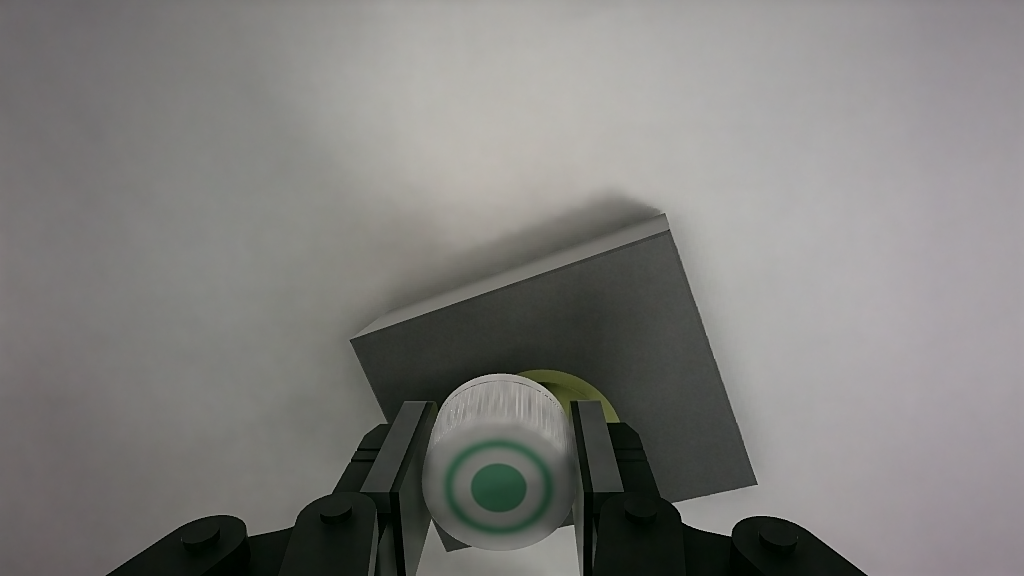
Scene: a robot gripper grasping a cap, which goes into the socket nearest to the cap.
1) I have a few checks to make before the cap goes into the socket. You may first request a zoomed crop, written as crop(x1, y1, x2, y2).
crop(380, 166, 790, 576)
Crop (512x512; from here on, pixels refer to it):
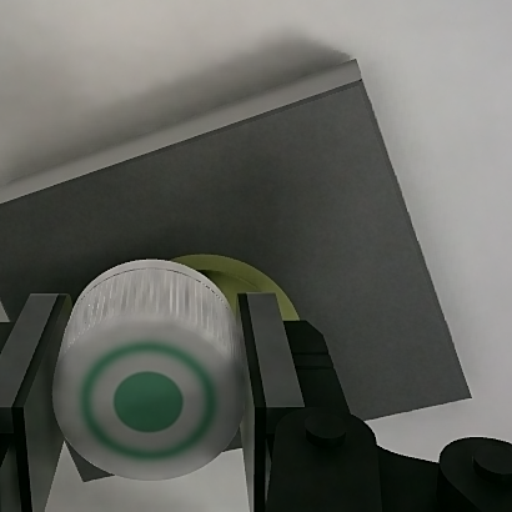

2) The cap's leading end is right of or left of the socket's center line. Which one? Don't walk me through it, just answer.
left

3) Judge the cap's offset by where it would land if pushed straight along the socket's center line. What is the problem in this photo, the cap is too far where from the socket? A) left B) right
A

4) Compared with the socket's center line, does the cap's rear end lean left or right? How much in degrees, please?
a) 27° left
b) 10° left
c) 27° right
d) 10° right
d

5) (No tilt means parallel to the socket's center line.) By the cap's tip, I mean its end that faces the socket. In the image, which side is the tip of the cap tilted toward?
Left

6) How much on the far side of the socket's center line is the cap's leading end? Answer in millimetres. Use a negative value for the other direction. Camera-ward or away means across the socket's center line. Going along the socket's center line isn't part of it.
-9.7

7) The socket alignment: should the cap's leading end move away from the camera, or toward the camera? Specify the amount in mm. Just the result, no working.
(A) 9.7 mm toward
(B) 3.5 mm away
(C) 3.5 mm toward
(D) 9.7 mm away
D
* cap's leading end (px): (152, 336)
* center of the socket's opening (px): (208, 342)
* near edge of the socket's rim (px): (233, 275)
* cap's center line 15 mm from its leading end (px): (149, 385)
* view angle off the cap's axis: 30°
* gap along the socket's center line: 21.7 mm
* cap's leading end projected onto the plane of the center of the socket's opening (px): (175, 284)
